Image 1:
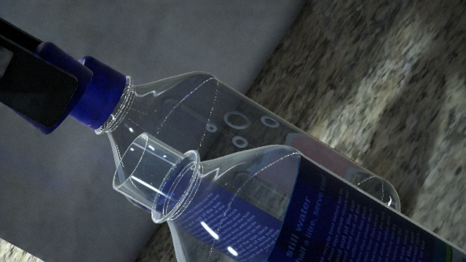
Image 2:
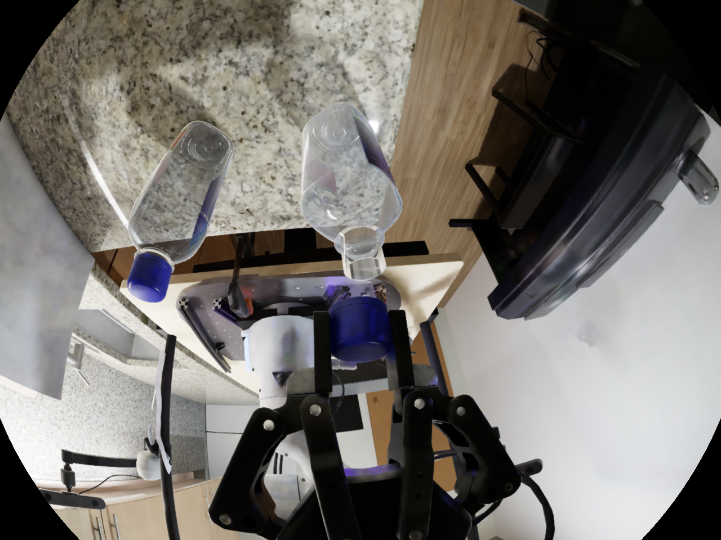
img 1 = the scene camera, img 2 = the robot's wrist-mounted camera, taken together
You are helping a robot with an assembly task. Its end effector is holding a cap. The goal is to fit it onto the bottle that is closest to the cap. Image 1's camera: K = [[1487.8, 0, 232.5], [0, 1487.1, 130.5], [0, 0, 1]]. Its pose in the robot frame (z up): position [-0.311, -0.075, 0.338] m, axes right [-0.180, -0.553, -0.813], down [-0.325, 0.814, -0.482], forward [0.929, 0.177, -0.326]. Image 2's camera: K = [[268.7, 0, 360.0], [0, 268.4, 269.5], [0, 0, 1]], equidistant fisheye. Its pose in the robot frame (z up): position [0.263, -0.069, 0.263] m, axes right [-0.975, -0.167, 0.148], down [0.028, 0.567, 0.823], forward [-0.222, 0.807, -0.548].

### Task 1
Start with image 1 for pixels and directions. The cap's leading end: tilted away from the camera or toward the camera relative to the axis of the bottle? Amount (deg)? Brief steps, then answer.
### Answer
If it were straight, the cap would be seen about 77° from end-on
It's seen about 80° from end-on
Its tail end leans 80 - 77 = 3° away from the camera, so its leading end points toward the camera
Final answer: toward, 3°
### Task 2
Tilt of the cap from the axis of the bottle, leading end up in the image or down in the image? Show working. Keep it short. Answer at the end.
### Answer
Leading end at (68, 103)
10 mm back along its center line: (48, 88)
If it were straight, that would be at (46, 90)
The difference has a component of 3.1 px up in the image
At about 2.61 px/mm, that's 3.1 / 2.61 = 1.2 mm
Its tail end leans asin(1.2 / 10) = 7° that way, so its leading end points down in the image
Final answer: down
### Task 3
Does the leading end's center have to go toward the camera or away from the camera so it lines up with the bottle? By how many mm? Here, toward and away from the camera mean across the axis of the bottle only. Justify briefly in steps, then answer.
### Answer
Image 1: leading end at (68, 103), bottle at (130, 160)
Image 2: leading end at (358, 313), bottle at (365, 269)
Let g be the gap along the axis, d the offset away from image 1's camera, and s the offset downward in image 1
s ≈ -7.4 mm
In image 1 it looks 31.5 mm out along the axis: 0.96 g + 0.28 d = 31.5
In image 2 it looks -7.6 mm across the axis (right is positive): -1.0 d - 0.05 s = -7.6
Solving: g = 30.5 mm, d = 8.0 mm
Final answer: toward, 8.0 mm
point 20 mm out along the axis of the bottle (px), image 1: (86, 135)
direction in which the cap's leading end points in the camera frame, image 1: [0.77, 0.59, 0.26]
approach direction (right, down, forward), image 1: [0.81, 0.48, 0.33]
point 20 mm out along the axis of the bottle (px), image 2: (370, 299)
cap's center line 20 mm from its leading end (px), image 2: (361, 349)
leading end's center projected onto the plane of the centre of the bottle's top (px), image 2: (350, 264)
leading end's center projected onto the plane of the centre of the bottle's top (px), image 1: (135, 141)
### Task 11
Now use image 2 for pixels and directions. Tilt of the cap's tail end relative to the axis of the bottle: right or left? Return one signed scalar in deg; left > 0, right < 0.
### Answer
3
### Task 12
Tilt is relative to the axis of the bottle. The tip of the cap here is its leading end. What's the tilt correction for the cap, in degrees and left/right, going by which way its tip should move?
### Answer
3° left
